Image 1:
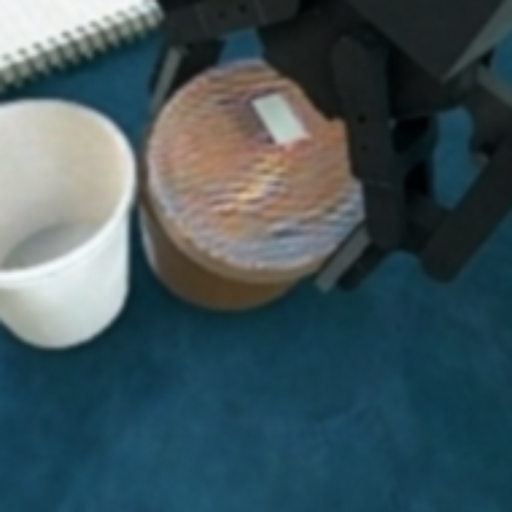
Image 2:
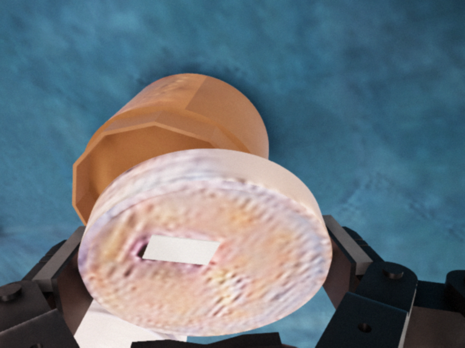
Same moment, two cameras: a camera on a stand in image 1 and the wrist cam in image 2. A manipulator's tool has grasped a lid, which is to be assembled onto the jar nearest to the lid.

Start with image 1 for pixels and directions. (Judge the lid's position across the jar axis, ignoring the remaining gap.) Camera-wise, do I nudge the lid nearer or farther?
farther
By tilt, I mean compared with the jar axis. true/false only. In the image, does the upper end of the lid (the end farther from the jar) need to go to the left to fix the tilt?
true
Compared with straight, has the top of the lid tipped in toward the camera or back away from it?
It has tipped 12 degrees in toward the camera.
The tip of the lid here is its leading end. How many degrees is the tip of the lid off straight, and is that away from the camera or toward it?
12°, away from the camera
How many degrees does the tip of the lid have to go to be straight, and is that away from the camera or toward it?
12°, toward the camera
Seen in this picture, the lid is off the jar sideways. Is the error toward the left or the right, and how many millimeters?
Toward the right, 11 mm
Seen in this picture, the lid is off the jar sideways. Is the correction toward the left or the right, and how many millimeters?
Toward the left, 11 mm
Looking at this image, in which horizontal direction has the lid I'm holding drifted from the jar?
To the right.
